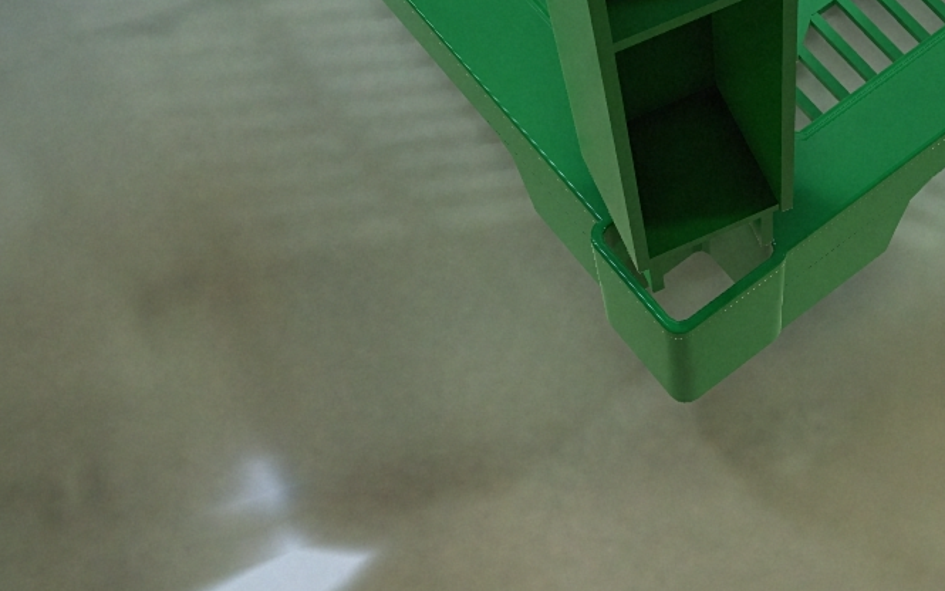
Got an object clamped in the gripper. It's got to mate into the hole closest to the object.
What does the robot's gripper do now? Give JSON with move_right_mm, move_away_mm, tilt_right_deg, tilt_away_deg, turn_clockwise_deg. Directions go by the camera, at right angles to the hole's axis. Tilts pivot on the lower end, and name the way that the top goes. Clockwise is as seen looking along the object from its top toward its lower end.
{"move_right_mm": 0.0, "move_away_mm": -0.3, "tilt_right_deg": 1, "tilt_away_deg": 0, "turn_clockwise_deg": -14}
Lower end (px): [686, 214]
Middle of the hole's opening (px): [688, 241]
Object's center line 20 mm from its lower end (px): [677, 135]
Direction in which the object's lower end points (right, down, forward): [0.05, 0.36, 0.93]
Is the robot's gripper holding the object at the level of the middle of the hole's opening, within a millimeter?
No
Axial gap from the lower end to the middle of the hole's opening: 6.9 mm
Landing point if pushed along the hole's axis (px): [688, 239]
